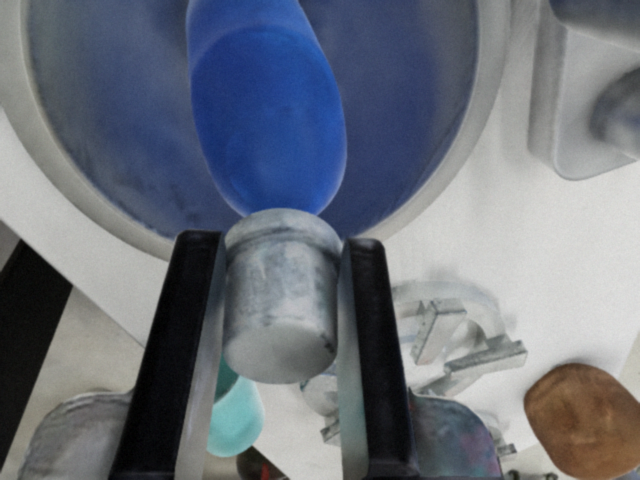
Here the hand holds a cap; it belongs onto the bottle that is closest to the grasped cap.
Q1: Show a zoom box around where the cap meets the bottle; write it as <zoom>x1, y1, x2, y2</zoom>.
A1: <zoom>140, 110, 470, 440</zoom>
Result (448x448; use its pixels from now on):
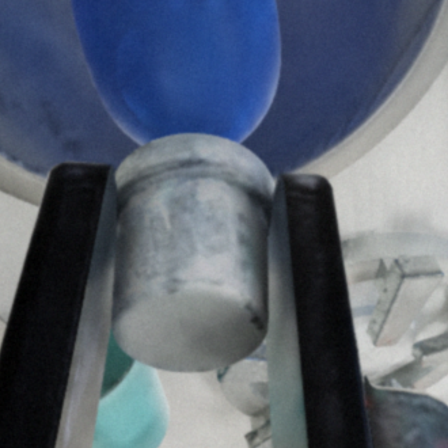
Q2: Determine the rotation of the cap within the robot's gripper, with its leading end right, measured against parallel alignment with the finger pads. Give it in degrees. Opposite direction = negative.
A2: -1
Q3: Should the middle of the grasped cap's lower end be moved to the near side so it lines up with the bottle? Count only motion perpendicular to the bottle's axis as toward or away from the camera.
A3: Yes
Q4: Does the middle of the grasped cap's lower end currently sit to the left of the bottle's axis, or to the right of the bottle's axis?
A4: Left
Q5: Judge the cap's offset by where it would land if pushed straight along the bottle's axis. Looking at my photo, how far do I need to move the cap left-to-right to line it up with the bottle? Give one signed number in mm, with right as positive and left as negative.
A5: +3.5 mm
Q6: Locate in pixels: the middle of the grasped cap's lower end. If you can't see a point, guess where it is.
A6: x=194, y=198
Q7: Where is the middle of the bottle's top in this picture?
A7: x=197, y=106
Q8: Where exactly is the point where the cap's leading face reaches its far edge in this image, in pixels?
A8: x=206, y=252
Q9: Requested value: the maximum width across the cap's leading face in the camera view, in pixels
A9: 164
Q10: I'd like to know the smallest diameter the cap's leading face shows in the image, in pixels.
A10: 121
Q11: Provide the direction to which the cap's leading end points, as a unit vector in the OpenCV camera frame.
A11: [-0.05, -0.65, 0.76]
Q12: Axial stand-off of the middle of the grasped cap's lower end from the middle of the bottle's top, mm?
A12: 20.9 mm
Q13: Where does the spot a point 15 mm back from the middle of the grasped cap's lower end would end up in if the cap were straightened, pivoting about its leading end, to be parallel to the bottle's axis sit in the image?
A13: x=207, y=271
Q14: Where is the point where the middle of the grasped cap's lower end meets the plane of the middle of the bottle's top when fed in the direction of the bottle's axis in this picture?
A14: x=180, y=123
